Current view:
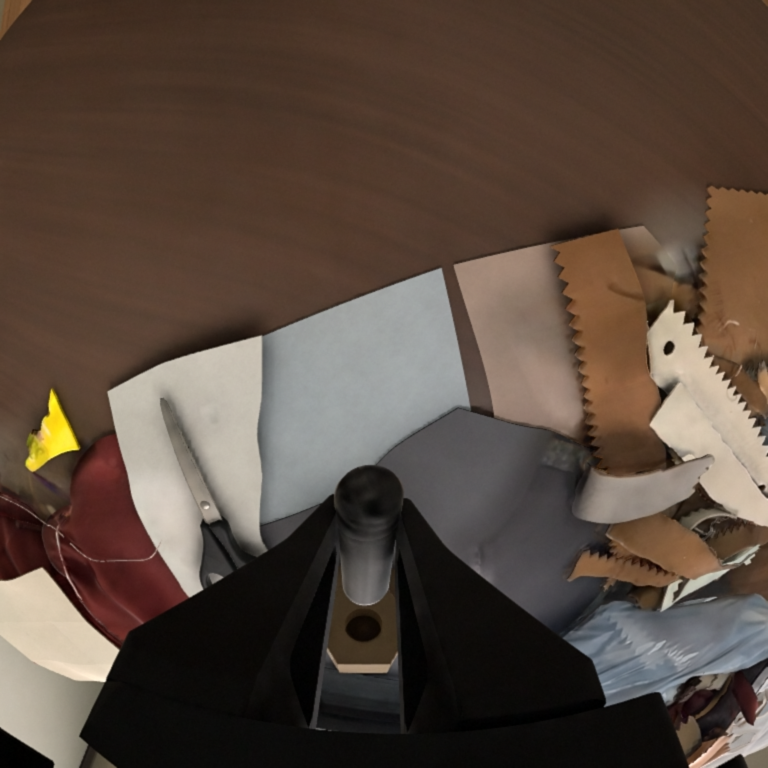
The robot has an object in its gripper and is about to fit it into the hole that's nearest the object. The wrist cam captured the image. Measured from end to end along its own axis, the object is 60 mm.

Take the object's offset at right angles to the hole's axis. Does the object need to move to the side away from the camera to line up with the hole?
Yes
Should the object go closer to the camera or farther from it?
Farther
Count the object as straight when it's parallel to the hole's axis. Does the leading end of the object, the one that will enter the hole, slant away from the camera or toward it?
toward
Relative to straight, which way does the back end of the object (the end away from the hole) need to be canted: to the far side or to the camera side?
Camera side
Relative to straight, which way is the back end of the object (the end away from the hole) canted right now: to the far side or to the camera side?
Far side
